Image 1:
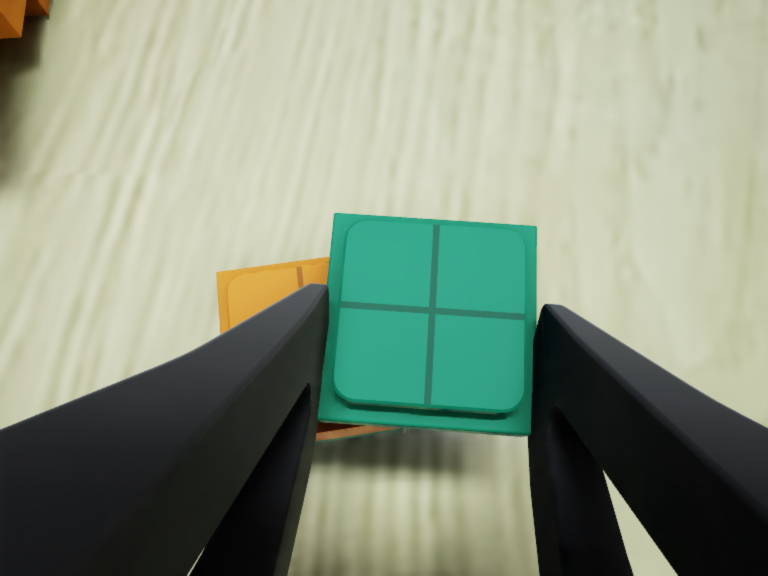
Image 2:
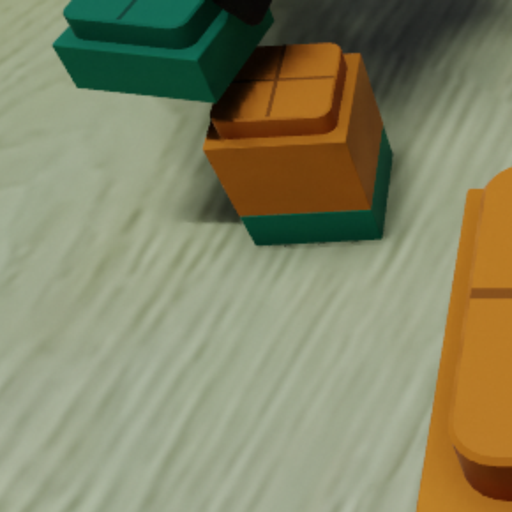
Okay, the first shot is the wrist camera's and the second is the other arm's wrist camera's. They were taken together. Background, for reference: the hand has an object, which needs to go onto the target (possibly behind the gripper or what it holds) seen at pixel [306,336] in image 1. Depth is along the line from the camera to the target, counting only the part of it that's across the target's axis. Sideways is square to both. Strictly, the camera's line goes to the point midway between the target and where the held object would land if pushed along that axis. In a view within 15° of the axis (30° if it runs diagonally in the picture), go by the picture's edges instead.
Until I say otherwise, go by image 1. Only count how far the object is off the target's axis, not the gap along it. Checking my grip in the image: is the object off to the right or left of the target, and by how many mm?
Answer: Right, 20.1 mm

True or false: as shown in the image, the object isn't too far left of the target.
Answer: True

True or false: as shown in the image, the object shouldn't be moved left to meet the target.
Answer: False

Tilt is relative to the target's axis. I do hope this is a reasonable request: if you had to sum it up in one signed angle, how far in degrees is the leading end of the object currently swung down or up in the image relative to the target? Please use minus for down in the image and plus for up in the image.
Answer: +2.6°

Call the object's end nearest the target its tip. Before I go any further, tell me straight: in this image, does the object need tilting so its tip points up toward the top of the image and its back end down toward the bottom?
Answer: No

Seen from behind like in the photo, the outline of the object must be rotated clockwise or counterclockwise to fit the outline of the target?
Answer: counterclockwise

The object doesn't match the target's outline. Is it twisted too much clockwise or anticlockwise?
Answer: clockwise
